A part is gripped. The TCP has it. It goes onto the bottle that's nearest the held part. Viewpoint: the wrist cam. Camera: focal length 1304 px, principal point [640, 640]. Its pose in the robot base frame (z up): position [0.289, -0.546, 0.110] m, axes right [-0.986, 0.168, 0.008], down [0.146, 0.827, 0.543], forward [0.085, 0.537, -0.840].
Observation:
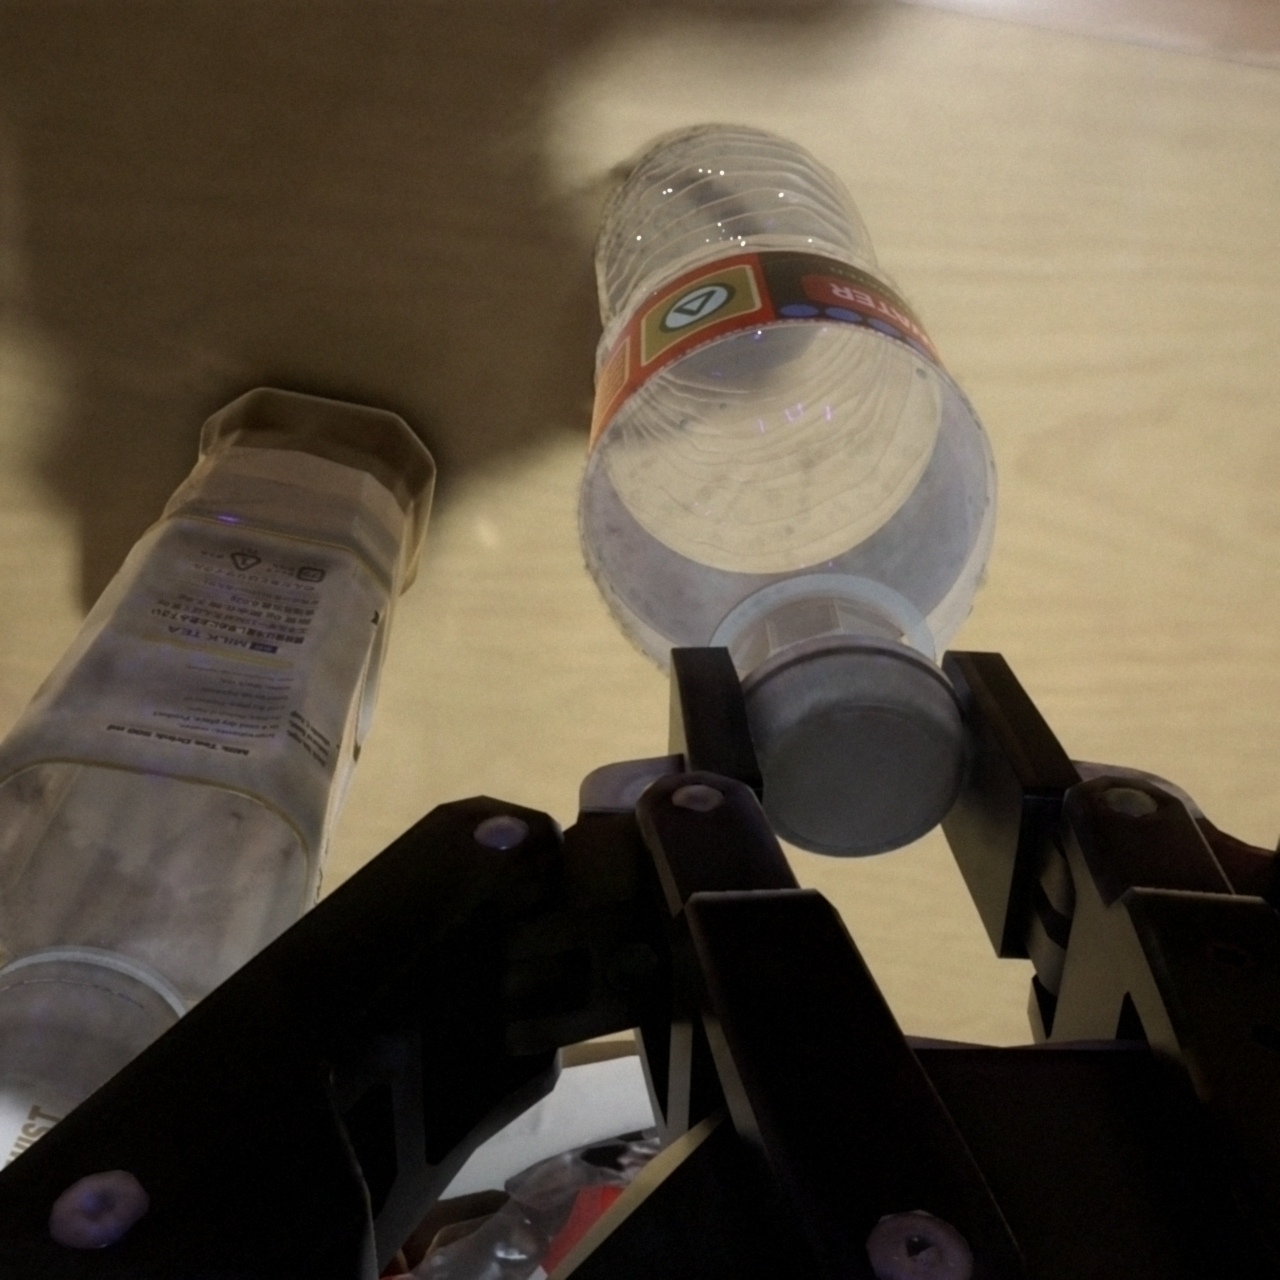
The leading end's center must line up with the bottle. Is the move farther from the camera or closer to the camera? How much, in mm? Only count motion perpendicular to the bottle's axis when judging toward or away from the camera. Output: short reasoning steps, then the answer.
Leading end at [839, 727], bottle at [832, 706]
Gap along the axis ≈ 7.5 mm
Pushed straight on, it lands at [831, 692]
Its miss has a component of 13.8 px closer to the camera
Scale that way ≈ 6.22 px/mm
Offset = 13.8 / 6.22 = 2.2 mm
Final answer: 2.2 mm farther
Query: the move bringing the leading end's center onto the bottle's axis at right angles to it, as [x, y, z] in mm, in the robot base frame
[0.1, 2.2, 0.0]
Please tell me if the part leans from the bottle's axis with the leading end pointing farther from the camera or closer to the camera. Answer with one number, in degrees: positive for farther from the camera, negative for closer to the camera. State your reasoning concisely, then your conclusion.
Leading end at [839, 727]
10 mm back along its center line: [851, 776]
If it were straight, that would be at [851, 778]
The difference has a component of 1.7 px closer to the camera
At about 6.56 px/mm, that's 1.7 / 6.56 = 0.3 mm
Its rear end leans asin(0.3 / 10) = 2° that way, so its leading end points farther from the camera
Final answer: 2
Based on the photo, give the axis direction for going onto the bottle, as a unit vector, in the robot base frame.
[0.00, 0.00, -1.00]
